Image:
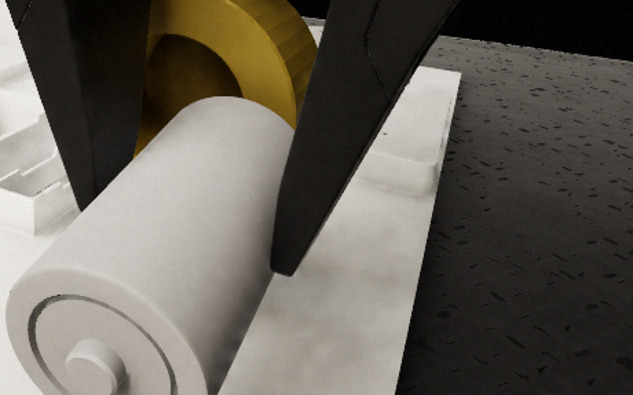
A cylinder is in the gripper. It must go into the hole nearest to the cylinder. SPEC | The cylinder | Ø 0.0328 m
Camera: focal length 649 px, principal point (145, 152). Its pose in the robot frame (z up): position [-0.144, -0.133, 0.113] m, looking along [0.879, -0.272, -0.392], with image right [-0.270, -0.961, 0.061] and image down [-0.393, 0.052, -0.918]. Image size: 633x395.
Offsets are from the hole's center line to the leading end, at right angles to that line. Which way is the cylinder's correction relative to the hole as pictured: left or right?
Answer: Left
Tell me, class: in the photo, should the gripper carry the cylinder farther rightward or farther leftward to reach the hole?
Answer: It should carry it farther leftward.
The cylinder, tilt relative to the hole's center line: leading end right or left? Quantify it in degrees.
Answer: left, 1°
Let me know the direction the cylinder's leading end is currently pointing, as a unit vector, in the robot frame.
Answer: [0.74, -0.65, 0.14]
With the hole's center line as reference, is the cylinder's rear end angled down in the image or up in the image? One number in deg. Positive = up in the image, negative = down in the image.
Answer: -8
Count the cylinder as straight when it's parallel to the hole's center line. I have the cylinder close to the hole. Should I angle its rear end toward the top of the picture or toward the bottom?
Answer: Top
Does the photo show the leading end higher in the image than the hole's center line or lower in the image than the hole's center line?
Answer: lower
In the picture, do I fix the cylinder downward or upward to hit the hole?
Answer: Fix it upward in the picture.
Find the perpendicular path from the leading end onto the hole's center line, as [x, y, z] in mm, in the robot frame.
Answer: [11.6, 12.7, 7.6]
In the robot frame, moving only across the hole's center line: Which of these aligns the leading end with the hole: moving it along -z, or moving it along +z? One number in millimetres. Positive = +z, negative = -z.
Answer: +7.6
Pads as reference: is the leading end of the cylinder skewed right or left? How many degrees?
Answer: left, 1°
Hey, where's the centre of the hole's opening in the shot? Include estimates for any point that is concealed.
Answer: (172, 111)
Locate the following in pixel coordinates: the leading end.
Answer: (235, 166)
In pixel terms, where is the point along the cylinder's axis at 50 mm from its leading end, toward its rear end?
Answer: (126, 324)
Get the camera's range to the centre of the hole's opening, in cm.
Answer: 14.4 cm
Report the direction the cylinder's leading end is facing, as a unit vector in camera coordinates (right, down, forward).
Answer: [0.43, -0.46, 0.78]
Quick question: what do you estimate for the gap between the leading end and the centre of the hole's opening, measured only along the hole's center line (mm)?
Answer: 4.1 mm
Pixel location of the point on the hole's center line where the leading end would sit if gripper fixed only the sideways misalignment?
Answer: (164, 116)
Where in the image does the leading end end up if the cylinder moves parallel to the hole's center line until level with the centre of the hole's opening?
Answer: (241, 160)
